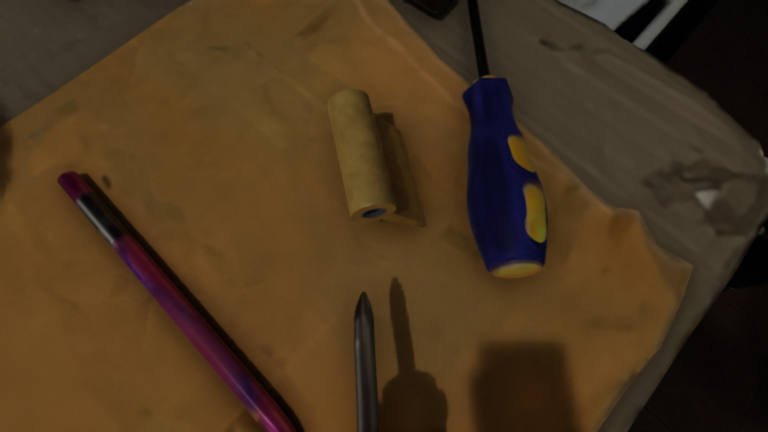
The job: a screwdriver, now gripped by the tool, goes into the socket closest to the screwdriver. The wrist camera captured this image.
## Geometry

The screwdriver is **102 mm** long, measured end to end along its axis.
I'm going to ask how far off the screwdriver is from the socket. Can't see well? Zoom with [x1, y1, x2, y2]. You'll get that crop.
[260, 180, 470, 390]
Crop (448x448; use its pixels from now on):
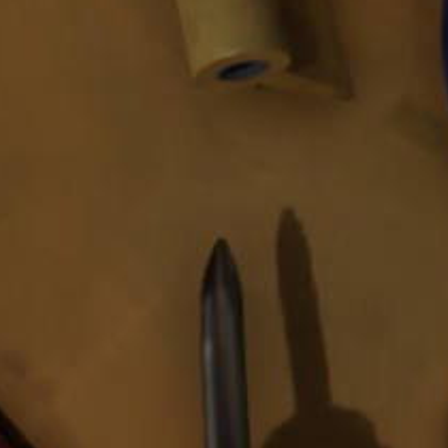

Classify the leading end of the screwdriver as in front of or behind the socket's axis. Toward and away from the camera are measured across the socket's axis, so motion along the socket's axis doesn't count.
in front

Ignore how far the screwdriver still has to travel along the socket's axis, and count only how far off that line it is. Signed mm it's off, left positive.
8.5 mm

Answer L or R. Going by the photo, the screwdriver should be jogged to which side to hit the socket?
R

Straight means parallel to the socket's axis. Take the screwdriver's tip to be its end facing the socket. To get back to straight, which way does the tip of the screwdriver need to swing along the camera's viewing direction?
Toward the camera

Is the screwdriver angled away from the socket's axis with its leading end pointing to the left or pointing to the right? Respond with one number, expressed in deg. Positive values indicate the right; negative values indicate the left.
10

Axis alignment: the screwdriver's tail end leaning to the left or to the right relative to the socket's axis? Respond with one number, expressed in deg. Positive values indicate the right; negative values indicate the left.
-10

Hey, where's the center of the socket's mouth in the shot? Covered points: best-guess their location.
(243, 70)

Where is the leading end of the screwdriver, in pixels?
(220, 239)

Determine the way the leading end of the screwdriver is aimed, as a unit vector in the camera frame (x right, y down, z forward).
[-0.04, -0.86, 0.51]

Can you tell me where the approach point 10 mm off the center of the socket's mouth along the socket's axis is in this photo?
(256, 130)

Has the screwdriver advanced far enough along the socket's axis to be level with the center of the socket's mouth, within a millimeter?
no

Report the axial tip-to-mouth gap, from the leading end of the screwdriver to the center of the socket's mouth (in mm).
25.9 mm

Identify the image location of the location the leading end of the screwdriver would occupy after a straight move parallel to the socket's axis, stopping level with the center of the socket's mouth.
(186, 71)
